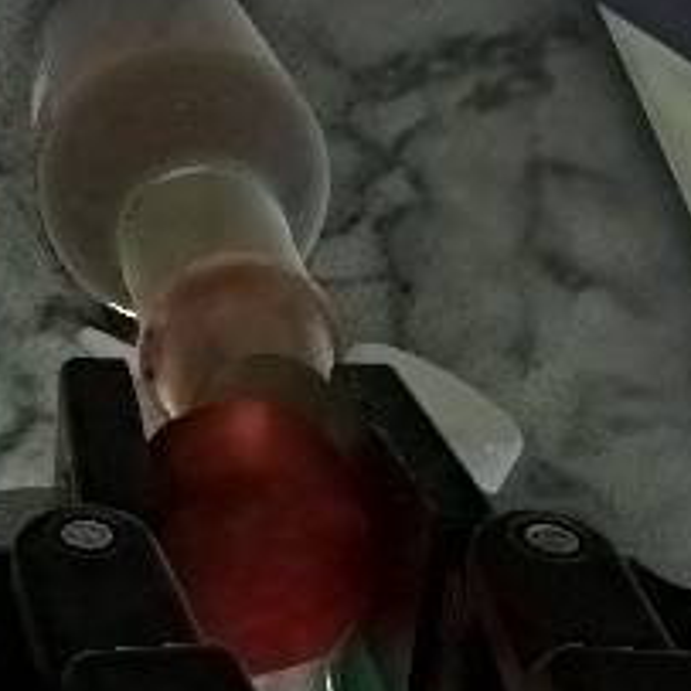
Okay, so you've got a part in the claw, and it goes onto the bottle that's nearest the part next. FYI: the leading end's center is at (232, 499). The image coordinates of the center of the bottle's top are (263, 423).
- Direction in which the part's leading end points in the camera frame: [-0.02, -0.44, 0.90]
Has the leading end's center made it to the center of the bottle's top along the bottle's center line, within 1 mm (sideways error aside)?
No
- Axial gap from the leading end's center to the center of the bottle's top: 18 mm
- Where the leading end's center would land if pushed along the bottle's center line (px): (211, 420)
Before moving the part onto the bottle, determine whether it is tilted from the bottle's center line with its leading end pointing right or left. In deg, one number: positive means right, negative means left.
-0.3
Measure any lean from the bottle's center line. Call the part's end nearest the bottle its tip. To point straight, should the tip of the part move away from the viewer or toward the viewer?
away
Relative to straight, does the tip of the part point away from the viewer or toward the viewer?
toward
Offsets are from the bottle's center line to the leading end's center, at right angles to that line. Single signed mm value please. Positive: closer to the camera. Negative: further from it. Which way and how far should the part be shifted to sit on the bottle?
-2
